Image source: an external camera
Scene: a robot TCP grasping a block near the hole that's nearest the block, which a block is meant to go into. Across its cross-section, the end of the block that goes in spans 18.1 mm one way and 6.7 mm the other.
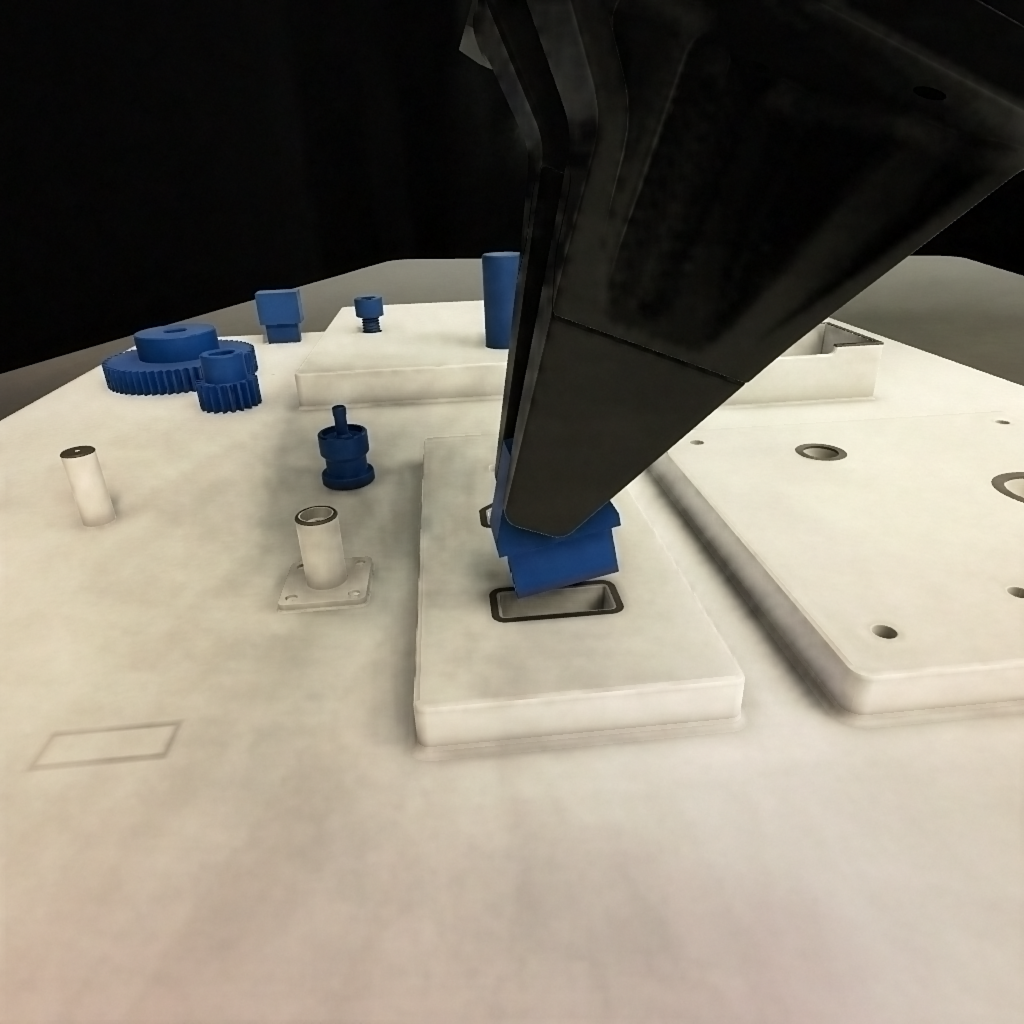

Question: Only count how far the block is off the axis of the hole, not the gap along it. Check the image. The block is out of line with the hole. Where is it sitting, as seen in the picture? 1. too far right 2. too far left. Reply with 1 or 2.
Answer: 1

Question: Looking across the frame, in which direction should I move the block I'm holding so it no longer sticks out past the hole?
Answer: To the left.

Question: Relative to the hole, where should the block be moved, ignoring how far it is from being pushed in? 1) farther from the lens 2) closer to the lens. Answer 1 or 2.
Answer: 2

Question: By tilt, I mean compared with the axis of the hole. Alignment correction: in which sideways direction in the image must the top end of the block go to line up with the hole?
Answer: Right

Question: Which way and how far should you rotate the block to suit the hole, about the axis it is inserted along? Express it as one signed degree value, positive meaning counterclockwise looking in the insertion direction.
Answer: -3°
